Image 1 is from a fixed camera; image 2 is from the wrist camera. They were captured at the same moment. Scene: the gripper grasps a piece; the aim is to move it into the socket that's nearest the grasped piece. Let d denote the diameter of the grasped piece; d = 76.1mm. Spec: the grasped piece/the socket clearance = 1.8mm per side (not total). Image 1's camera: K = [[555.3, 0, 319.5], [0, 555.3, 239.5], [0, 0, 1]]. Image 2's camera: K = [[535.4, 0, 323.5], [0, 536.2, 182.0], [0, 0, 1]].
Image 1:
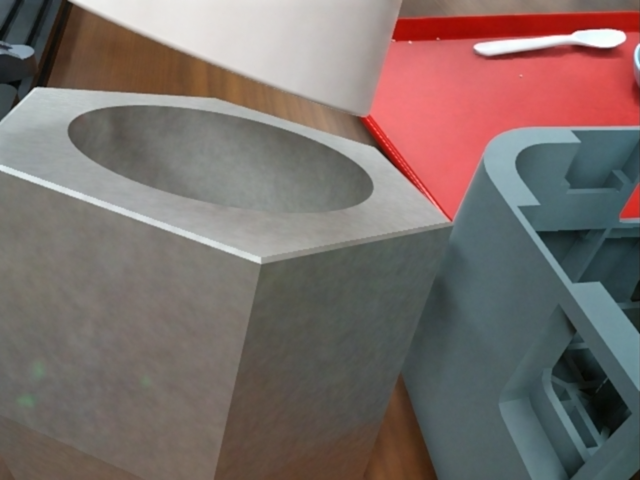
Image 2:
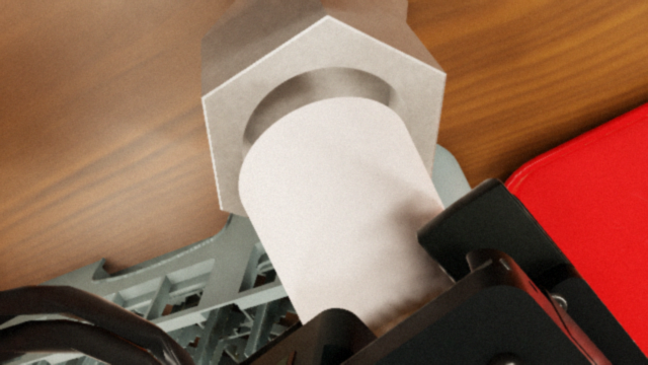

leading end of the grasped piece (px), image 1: [224, 57]
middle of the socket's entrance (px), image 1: [230, 149]
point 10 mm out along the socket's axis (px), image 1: [236, 113]
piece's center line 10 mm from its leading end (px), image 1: [237, 16]
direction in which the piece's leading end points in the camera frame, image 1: [-0.37, 0.88, 0.28]
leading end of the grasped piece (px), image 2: [326, 171]
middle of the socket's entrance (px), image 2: [328, 145]
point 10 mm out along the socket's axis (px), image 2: [332, 158]
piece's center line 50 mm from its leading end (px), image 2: [370, 261]
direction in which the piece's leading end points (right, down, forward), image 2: [-0.32, -0.67, 0.67]
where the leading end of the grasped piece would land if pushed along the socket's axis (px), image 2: [317, 140]
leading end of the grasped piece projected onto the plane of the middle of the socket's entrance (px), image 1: [209, 149]
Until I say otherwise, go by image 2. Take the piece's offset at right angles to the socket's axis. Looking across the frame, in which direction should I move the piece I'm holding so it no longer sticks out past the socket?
To the right.
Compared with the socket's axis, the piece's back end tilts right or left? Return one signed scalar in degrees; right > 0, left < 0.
6
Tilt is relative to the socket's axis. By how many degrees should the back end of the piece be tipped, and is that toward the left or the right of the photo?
6°, toward the left.
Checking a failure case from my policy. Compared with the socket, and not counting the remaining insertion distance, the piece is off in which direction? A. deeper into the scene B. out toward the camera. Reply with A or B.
B
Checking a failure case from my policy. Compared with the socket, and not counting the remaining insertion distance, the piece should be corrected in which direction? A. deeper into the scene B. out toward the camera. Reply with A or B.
A
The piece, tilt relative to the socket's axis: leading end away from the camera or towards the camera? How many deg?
towards, 8 degrees
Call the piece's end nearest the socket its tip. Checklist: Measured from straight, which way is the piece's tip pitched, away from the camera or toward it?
The tip is pitched 8° toward the camera.
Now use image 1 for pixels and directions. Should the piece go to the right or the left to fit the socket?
It should go to the right.
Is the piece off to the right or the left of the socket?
It's off to the left.
